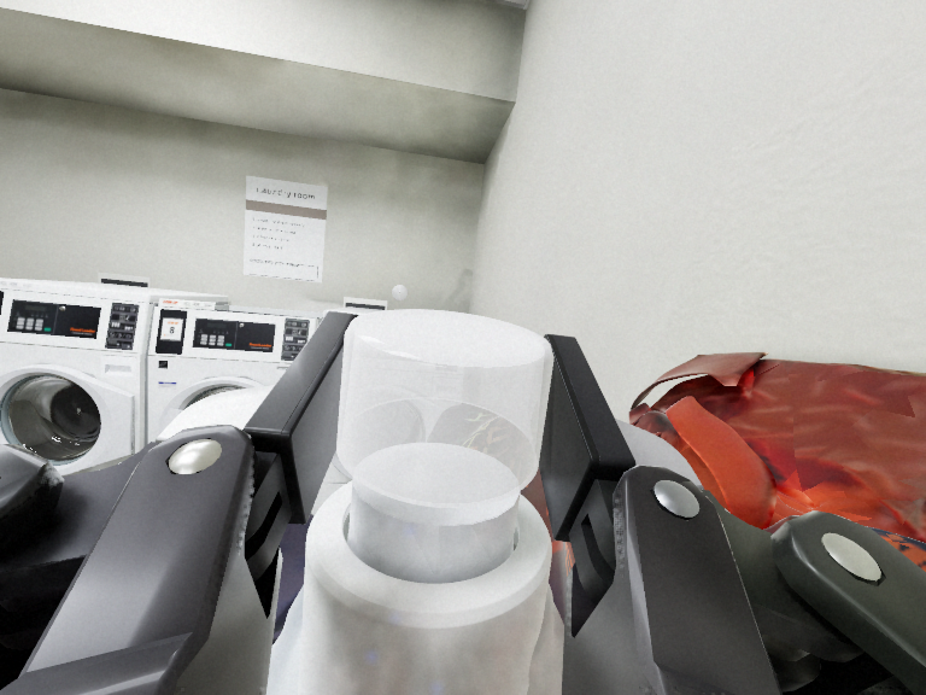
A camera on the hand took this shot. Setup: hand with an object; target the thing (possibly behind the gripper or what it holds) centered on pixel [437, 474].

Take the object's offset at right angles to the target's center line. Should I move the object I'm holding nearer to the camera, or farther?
I should move it farther.
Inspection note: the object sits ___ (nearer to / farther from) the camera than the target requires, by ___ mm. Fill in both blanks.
Nearer to, 3.1 mm
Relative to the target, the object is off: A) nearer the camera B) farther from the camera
A
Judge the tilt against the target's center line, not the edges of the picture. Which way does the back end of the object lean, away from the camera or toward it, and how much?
Toward the camera, 8 degrees.
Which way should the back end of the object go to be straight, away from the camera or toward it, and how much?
Away from the camera, 8 degrees.
